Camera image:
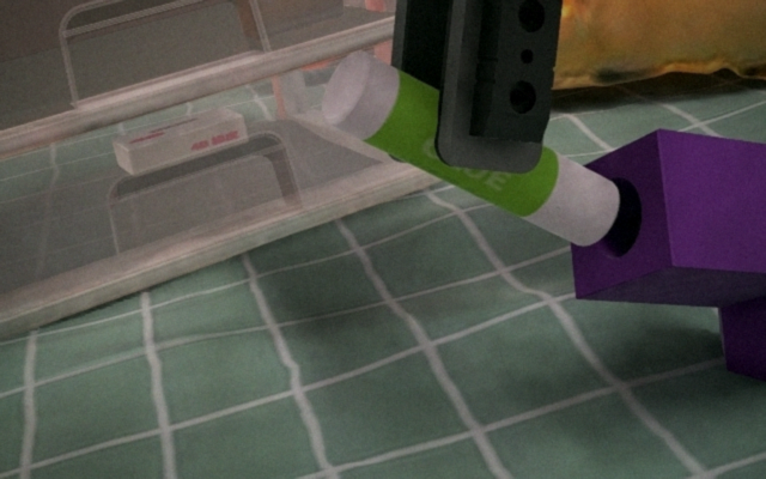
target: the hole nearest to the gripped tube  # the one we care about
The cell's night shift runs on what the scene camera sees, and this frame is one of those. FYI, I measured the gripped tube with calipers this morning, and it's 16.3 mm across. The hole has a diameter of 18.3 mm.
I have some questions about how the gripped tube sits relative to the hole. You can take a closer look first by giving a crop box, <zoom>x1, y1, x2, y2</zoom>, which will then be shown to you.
<zoom>320, 0, 670, 350</zoom>
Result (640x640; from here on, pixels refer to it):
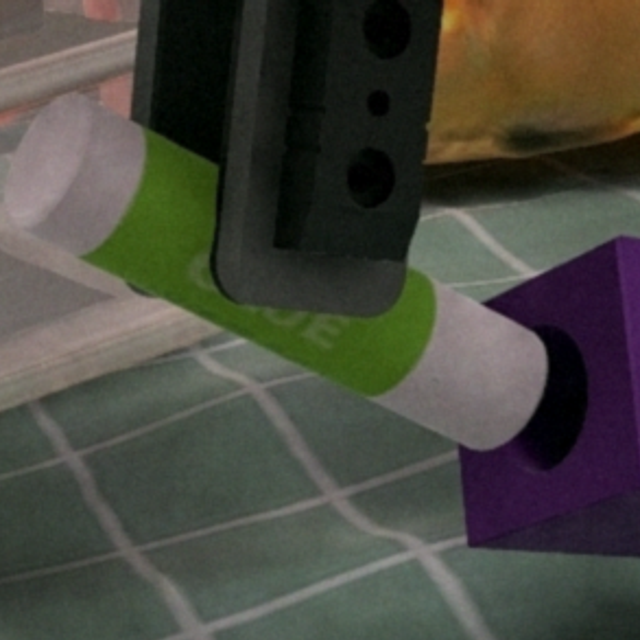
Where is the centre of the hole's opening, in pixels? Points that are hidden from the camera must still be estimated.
[539, 398]
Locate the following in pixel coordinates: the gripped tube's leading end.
[503, 391]
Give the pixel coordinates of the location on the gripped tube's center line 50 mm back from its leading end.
[184, 229]
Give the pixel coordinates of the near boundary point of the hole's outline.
[587, 403]
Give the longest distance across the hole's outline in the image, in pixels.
148 px
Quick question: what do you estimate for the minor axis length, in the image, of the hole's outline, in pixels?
93 px
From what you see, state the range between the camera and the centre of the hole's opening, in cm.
28.6 cm
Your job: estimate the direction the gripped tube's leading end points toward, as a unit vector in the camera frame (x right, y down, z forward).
[0.81, 0.36, 0.46]
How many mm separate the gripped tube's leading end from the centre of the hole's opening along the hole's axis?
3 mm
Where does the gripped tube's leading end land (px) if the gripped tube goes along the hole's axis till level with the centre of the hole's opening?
[525, 393]
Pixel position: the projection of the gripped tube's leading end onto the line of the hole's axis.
[518, 396]
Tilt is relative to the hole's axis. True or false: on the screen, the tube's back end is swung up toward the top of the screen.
True
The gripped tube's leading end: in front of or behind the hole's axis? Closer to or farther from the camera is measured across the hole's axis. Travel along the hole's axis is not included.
Behind
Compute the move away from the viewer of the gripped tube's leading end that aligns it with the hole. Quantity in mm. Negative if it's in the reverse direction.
-3
